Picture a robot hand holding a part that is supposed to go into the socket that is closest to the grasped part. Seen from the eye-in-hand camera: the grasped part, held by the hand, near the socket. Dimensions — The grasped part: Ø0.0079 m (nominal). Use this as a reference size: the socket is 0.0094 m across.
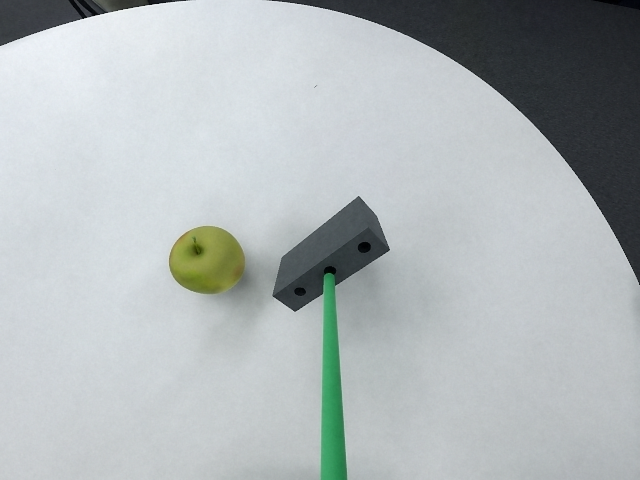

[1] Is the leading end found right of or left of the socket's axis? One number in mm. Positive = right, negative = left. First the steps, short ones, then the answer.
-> Leading end at (329, 277), socket at (330, 271)
Gap along the axis ≈ 6.5 mm
Pushed straight in, it lands at (329, 272)
Its miss has a component of 1.1 px left
Scale that way ≈ 1.34 px/mm
Offset = 1.1 / 1.34 = 0.8 mm
Final answer: -0.8

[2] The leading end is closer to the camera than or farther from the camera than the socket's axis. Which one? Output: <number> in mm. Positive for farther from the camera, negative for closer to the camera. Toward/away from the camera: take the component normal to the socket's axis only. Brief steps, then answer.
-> Leading end at (329, 277), socket at (330, 271)
Gap along the axis ≈ 6.5 mm
Pushed straight in, it lands at (329, 272)
Its miss has a component of 0.9 px farther from the camera
Scale that way ≈ 1.03 px/mm
Offset = 0.9 / 1.03 = 0.9 mm
Final answer: 0.9

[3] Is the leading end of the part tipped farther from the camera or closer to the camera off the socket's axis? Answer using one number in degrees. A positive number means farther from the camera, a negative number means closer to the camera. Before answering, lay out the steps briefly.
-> Leading end at (329, 277)
50 mm back along its center line: (330, 324)
If it were straight, that would be at (330, 338)
The difference has a component of 12.2 px closer to the camera
At about 1.16 px/mm, that's 12.2 / 1.16 = 10.5 mm
Its back end leans asin(10.5 / 50) = 12° that way, so its leading end points farther from the camera
Final answer: 12
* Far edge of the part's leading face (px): (329, 282)
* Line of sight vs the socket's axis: 40°
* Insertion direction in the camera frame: [0.02, -0.55, 0.84]
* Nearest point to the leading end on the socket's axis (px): (330, 276)
